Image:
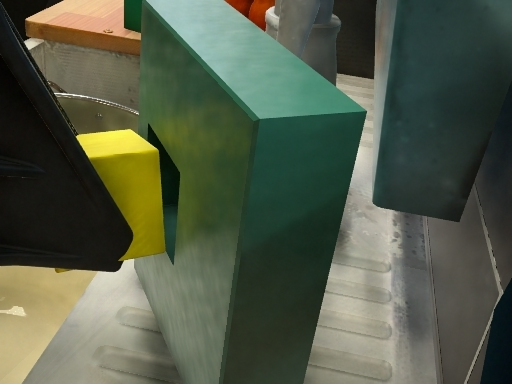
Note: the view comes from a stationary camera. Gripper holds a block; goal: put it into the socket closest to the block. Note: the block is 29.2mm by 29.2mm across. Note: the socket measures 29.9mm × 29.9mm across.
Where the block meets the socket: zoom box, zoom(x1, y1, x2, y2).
zoom(30, 70, 280, 320)
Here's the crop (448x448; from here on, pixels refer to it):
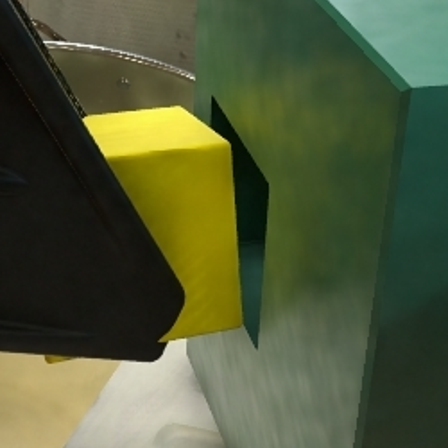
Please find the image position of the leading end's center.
[211, 211]
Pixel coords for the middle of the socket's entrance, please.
[234, 220]
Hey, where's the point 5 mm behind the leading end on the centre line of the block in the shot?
[180, 216]
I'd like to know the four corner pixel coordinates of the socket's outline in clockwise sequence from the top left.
[211, 93], [269, 184], [257, 352], [205, 248]
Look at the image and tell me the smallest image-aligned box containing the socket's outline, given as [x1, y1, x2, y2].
[205, 93, 269, 352]
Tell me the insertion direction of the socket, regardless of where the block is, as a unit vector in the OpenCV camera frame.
[0.91, -0.11, 0.41]
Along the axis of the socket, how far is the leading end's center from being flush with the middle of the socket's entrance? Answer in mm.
2.6 mm
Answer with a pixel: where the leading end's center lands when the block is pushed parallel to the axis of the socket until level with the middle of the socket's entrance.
[227, 209]
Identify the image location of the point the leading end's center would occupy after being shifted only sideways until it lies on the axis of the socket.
[217, 222]
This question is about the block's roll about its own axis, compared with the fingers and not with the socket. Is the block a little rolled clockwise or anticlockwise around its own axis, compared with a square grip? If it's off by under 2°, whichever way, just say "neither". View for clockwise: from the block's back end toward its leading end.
anticlockwise
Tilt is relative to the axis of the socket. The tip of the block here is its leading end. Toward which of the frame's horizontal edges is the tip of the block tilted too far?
Toward the top edge
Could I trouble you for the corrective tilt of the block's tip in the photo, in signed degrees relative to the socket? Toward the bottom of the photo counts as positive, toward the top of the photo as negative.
+2°
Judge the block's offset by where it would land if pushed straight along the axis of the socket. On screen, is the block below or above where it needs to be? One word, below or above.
above
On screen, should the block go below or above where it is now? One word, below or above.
below
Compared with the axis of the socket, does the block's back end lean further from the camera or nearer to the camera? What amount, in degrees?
further, 1°
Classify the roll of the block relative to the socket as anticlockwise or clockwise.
anticlockwise
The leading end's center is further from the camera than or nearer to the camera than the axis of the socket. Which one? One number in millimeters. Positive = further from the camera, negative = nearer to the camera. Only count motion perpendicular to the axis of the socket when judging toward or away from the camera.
+3.2
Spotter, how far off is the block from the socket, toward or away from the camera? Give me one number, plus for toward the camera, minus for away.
-3.2 mm
